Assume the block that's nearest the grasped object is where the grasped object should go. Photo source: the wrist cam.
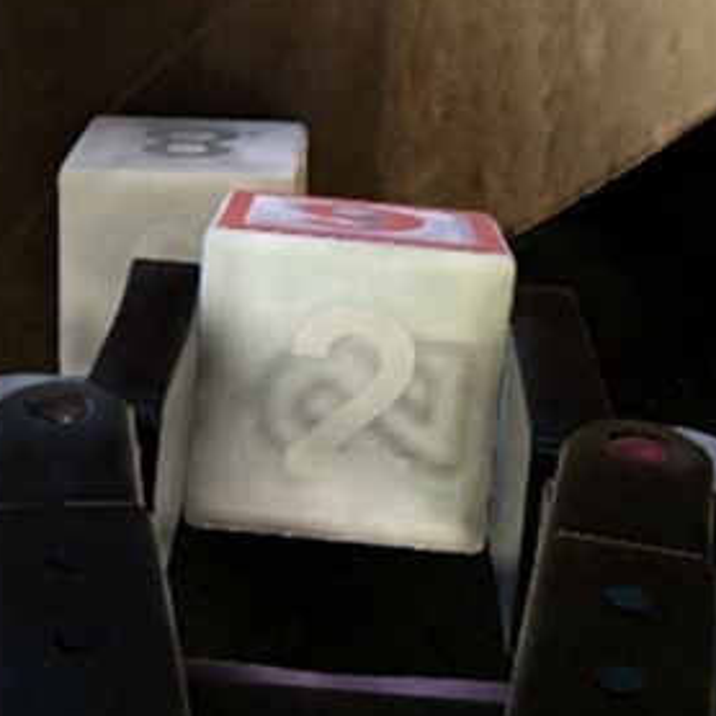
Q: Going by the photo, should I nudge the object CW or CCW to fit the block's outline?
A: Nudge it 4° CCW.
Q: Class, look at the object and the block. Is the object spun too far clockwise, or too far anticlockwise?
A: clockwise
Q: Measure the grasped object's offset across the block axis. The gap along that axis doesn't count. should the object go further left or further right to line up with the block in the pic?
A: further left
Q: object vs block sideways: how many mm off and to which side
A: 20.8 mm, right
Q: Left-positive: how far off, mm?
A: -20.8 mm
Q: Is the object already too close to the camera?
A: Yes
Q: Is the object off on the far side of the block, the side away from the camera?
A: No
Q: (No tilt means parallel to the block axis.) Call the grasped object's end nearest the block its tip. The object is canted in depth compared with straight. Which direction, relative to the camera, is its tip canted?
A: Away from the camera
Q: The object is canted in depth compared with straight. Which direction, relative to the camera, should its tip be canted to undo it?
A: Toward the camera
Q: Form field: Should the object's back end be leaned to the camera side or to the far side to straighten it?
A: The back end should be leaned 8° to the far side.
